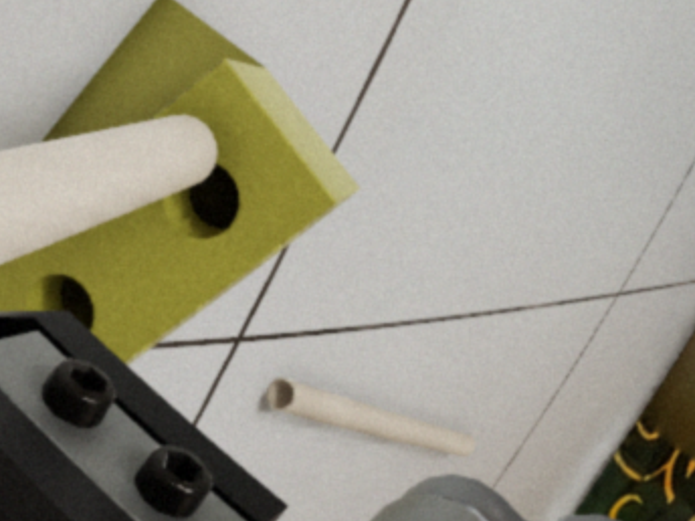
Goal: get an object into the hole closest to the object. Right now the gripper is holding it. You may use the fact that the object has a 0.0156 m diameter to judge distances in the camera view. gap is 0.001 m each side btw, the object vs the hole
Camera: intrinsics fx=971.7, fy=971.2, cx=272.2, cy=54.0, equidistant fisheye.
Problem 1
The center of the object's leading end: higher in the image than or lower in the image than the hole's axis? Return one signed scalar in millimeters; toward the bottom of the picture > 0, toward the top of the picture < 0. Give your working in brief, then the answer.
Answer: Leading end at [182, 150], hole at [200, 199]
Gap along the axis ≈ 4.5 mm
Pushed straight in, it lands at [188, 150]
Its miss has a component of 50.8 px toward the top of the picture
Scale that way ≈ 4.51 px/mm
Offset = 50.8 / 4.51 = 11.3 mm
So: -11.3
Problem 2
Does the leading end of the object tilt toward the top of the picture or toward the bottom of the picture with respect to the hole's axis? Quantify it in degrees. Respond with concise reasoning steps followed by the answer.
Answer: Leading end at [182, 150]
50 mm back along its center line: [79, 182]
If it were straight, that would be at [94, 158]
The difference has a component of 21.0 px toward the bottom of the picture
At about 5.92 px/mm, that's 21.0 / 5.92 = 3.5 mm
Its back end leans asin(3.5 / 50) = 4° that way, so its leading end points toward the top of the picture
So: 4° up
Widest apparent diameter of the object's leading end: 72 px
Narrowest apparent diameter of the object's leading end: 66 px
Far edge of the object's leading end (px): [150, 156]
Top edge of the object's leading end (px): [175, 115]
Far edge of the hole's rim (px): [163, 205]
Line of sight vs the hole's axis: 17°
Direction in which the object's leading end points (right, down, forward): [0.26, -0.02, 0.96]
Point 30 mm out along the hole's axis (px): [156, 211]
